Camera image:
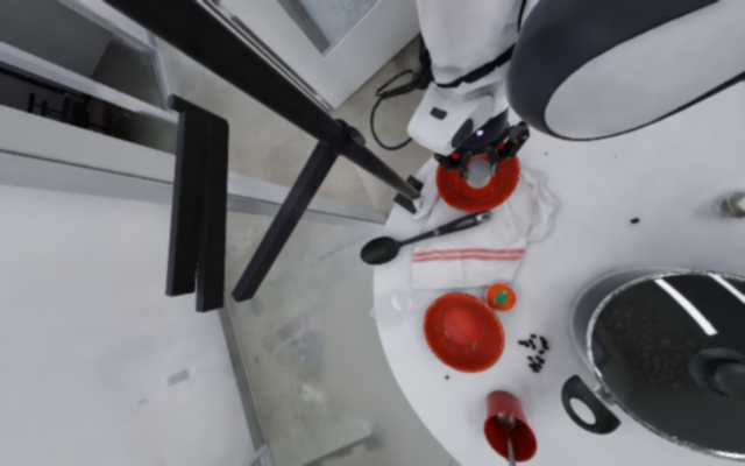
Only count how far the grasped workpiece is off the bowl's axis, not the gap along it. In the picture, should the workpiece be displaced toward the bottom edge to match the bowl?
No
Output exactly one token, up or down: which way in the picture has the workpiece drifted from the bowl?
down
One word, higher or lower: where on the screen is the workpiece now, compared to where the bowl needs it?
lower
